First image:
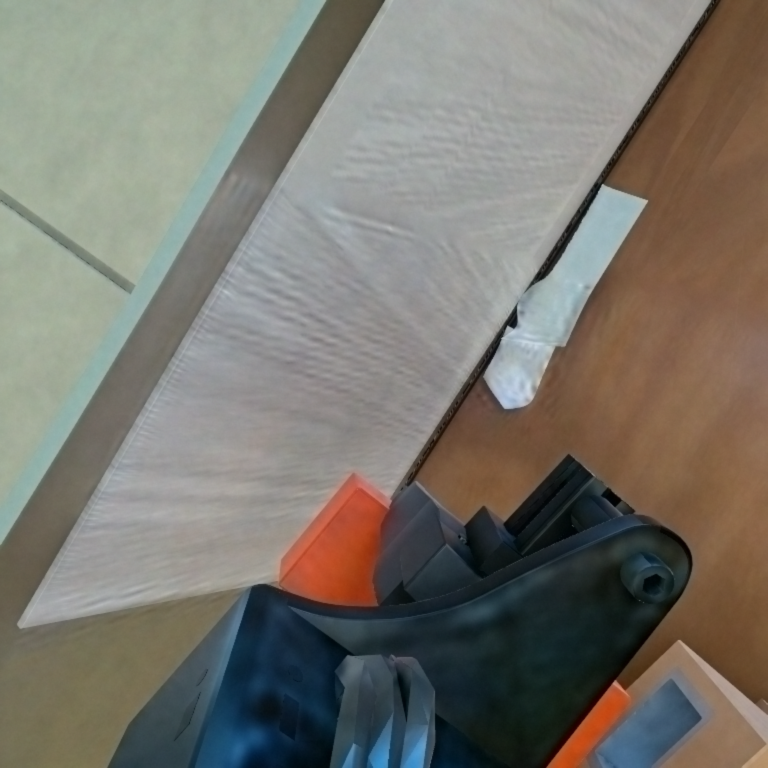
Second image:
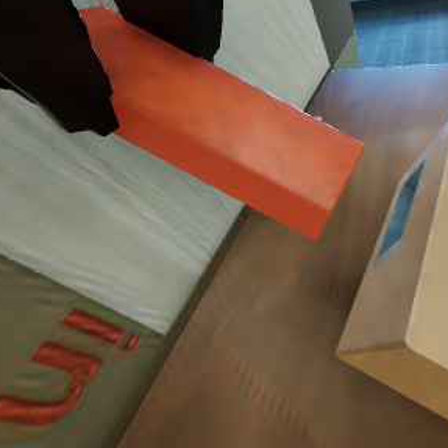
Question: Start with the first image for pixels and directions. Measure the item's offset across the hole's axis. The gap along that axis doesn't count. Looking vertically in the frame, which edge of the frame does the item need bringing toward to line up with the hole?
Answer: The top edge
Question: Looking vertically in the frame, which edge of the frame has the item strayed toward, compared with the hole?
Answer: The bottom edge
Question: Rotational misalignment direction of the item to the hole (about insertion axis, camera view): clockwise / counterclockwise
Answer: counterclockwise
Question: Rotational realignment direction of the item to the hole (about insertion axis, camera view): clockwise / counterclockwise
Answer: clockwise
